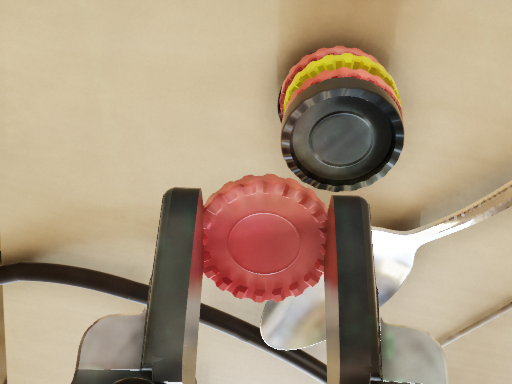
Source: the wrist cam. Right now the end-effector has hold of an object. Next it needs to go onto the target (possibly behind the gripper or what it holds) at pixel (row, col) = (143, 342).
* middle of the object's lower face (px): (264, 234)
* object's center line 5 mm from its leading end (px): (264, 246)
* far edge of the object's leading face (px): (268, 290)
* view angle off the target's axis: 32 degrees
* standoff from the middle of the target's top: 26 mm
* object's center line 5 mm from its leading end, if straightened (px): (263, 249)

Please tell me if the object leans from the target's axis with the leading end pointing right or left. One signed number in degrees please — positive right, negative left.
-2

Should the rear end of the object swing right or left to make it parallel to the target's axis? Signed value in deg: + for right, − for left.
-2

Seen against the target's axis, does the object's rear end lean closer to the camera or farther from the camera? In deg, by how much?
closer, 9 degrees

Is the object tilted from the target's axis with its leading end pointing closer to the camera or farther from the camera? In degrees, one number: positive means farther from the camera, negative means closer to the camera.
9

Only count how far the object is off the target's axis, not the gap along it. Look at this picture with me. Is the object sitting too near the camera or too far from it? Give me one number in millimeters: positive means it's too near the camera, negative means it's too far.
-8 mm

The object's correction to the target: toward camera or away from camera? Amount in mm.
Toward camera, 8 mm.
